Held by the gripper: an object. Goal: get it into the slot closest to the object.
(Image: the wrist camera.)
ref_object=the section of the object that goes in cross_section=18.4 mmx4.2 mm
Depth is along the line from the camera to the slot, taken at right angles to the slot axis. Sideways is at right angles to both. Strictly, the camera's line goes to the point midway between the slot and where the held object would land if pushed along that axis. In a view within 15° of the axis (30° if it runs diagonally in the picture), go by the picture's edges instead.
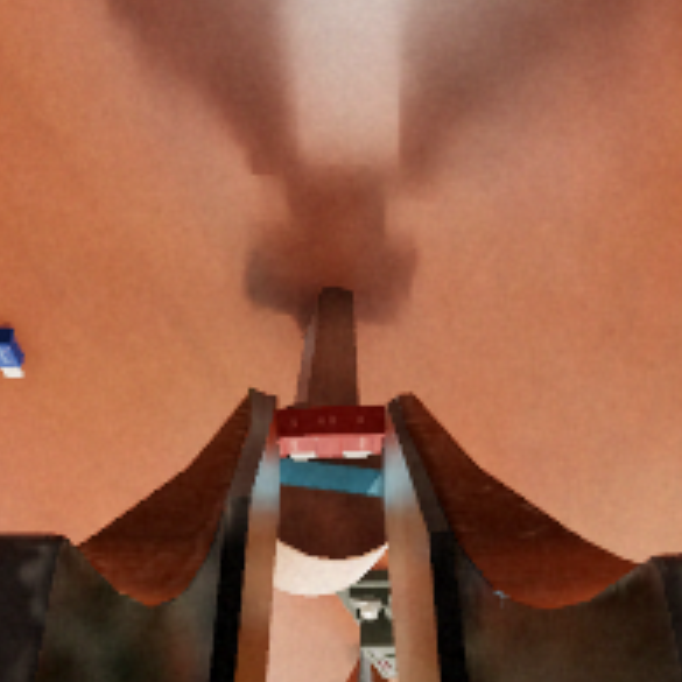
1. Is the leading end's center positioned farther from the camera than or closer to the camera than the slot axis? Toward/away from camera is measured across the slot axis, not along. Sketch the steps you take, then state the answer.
Leading end at [329, 456], slot at [330, 476]
Gap along the axis ≈ 1.6 mm
Pushed straight in, it lands at [328, 459]
Its miss has a component of 14.3 px farther from the camera
Scale that way ≈ 4.8 px/mm
Offset = 14.3 / 4.8 = 3.0 mm
=> Farther
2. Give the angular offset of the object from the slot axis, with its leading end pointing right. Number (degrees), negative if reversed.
9
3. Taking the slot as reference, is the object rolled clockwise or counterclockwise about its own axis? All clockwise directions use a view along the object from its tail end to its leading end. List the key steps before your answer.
Across its leading end, its midline runs from [291, 457] to [368, 455]
Matched to the slot, that would run from [291, 454] to [368, 458]
So it's rolled about 5° counterclockwise
=> Counterclockwise
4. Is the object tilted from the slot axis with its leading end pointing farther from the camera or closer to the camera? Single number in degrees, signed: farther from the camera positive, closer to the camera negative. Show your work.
Leading end at [329, 456]
10 mm back along its center line: [328, 439]
If it were straight, that would be at [341, 432]
The difference has a component of 11.1 px closer to the camera
At about 5.0 px/mm, that's 11.1 / 5.0 = 2.2 mm
Its tail end leans asin(2.2 / 10) = 13° that way, so its leading end points farther from the camera
=> 13
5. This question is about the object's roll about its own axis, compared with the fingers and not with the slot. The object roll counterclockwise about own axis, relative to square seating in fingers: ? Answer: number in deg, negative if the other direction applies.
1
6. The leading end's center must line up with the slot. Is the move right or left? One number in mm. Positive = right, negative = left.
1.8
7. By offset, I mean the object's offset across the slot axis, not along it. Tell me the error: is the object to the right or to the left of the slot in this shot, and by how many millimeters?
To the left, 1.8 millimeters
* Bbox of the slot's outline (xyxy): [278, 458, 380, 495]
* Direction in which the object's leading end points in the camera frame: [0.07, 0.34, 0.94]
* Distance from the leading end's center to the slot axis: 3.5 mm
